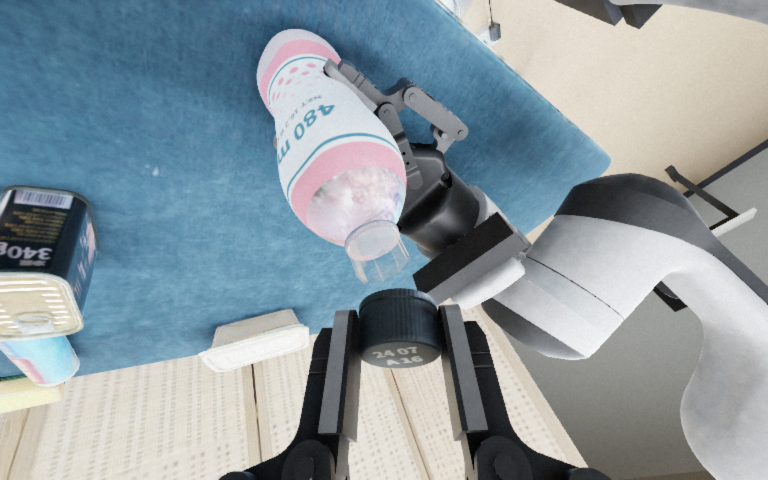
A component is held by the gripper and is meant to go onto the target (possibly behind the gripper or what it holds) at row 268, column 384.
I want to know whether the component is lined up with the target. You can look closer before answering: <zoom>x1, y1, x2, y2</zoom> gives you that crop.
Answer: <zoom>310, 210, 480, 380</zoom>
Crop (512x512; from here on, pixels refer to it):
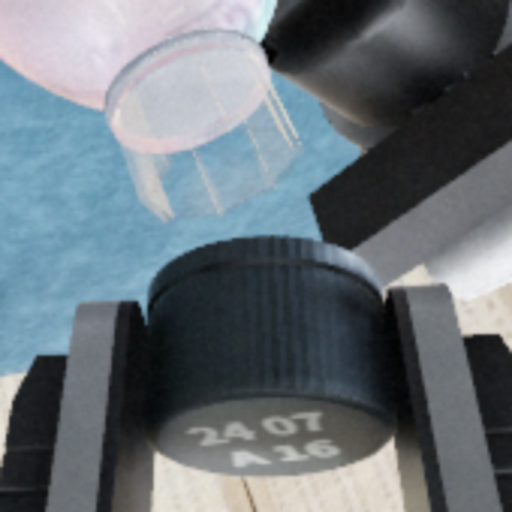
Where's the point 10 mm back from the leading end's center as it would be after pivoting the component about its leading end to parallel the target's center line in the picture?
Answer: (295, 368)
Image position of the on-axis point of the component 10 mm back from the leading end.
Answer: (267, 370)
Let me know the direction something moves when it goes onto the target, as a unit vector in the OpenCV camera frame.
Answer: [-0.36, -0.77, 0.53]
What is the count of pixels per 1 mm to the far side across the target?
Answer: 3.0
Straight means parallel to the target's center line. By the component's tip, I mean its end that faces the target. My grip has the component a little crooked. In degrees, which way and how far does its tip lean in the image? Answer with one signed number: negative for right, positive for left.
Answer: -19°
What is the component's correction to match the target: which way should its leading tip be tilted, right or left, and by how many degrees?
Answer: Left, 19 degrees
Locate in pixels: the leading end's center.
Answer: (264, 296)
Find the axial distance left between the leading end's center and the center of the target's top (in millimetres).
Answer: 19.4
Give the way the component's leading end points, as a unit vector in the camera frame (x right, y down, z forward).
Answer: [0.00, -0.74, 0.67]
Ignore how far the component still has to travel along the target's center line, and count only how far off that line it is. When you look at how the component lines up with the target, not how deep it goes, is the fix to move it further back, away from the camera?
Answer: Yes
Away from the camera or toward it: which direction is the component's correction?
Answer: Away from the camera.
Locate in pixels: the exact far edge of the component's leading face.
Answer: (279, 346)
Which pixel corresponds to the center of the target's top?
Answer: (225, 176)
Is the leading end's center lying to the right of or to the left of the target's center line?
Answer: left
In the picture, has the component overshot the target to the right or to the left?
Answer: It has overshot to the left.
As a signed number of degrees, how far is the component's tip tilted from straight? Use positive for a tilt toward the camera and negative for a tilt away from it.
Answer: -12°
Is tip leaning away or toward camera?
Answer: away
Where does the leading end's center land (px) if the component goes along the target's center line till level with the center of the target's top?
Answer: (212, 176)
